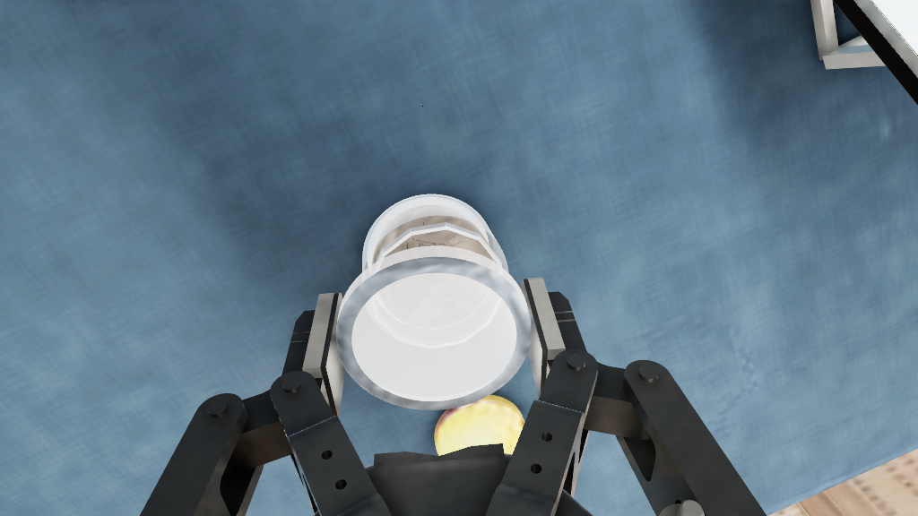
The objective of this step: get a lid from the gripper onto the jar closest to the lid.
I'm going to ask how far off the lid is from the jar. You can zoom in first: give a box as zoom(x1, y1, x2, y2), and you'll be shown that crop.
zoom(320, 100, 660, 440)
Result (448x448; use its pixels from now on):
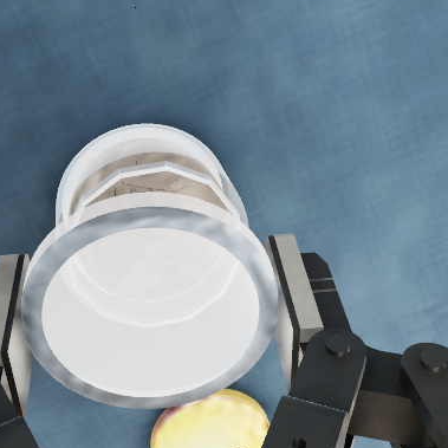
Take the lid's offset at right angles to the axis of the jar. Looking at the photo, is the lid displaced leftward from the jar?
Yes
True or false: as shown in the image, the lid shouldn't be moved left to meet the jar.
True
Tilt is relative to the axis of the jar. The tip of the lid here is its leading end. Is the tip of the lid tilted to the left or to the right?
The tip is tilted to the right.
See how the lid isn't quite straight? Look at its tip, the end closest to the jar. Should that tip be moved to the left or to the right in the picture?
Left
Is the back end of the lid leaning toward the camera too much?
No
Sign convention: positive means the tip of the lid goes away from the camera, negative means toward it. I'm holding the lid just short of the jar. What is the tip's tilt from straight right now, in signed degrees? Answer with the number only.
-6
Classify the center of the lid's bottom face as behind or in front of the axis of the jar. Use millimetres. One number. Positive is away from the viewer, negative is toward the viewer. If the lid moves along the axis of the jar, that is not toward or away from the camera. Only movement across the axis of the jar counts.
-11.1
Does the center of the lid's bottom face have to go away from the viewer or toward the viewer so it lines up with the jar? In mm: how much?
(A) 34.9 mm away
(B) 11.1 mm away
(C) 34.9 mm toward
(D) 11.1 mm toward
B
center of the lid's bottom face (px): x=150, y=300
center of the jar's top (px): x=155, y=250
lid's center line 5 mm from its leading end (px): x=151, y=313
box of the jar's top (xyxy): [63, 165, 243, 328]
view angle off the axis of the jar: 28°
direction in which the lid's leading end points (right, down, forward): [-0.07, -0.52, 0.85]
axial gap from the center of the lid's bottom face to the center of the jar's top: 45.1 mm
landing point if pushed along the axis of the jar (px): x=133, y=222
